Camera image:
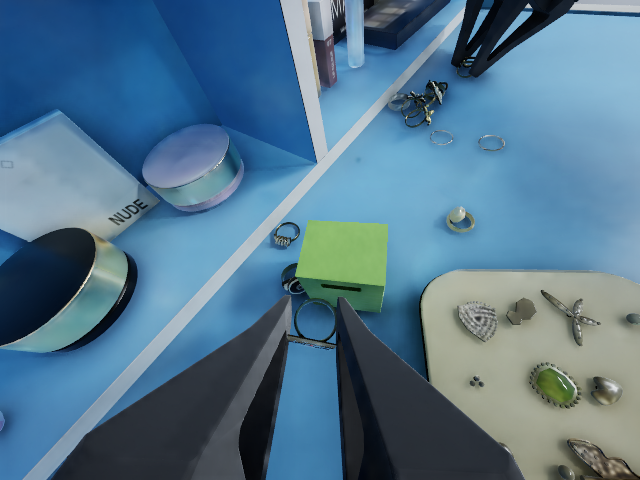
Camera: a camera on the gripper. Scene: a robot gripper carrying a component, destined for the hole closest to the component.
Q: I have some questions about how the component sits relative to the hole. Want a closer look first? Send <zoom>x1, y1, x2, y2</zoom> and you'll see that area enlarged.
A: <zoom>260, 260, 400, 400</zoom>
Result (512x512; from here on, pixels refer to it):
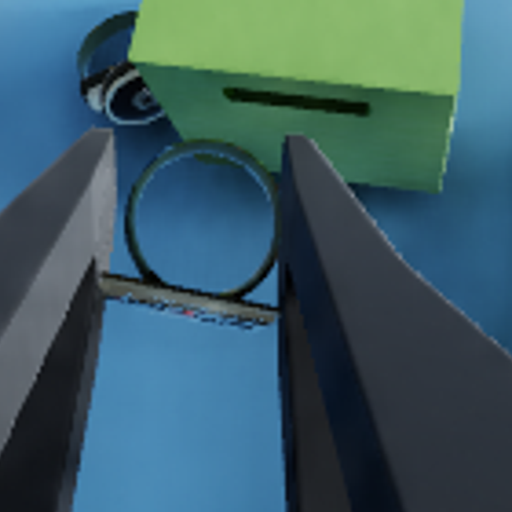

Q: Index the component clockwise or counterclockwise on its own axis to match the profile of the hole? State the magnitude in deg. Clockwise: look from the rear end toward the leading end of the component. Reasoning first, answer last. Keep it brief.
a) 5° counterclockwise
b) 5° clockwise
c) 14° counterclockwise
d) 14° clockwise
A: Across its leading end, its midline runs from (180, 134) to (258, 149)
Matched to the hole, that would run from (181, 136) to (257, 146)
So it's rolled about 14° clockwise
So: c

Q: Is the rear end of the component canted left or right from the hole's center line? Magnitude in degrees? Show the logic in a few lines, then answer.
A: Leading end at (219, 141)
20 mm back along its center line: (188, 308)
If it were straight, that would be at (190, 308)
The difference has a component of 1.4 px left
At about 8.53 px/mm, that's 1.4 / 8.53 = 0.2 mm
Its rear end leans asin(0.2 / 20) = 1° that way, so its leading end points right
So: Left, 1°

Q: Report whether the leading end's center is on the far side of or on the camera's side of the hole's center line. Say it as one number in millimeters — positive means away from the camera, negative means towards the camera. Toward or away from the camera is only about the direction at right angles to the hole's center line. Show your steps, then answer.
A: Leading end at (219, 141), hole at (296, 101)
Gap along the axis ≈ 9.1 mm
Pushed straight in, it lands at (231, 75)
Its miss has a component of 15.5 px towards the camera
Scale that way ≈ 2.42 px/mm
Offset = 15.5 / 2.42 = 6.4 mm
So: -6.4

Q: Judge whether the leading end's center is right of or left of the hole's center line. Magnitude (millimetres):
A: Left, 9.2 mm

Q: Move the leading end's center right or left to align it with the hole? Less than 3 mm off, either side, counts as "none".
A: Right

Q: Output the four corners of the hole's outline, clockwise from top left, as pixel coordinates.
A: (219, 86), (371, 103), (372, 117), (226, 100)

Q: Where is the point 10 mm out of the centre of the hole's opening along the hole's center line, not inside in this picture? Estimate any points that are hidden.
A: (286, 173)

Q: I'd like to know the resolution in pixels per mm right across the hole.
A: 7.3

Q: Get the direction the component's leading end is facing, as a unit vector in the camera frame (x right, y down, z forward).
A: [0.18, -0.86, 0.48]
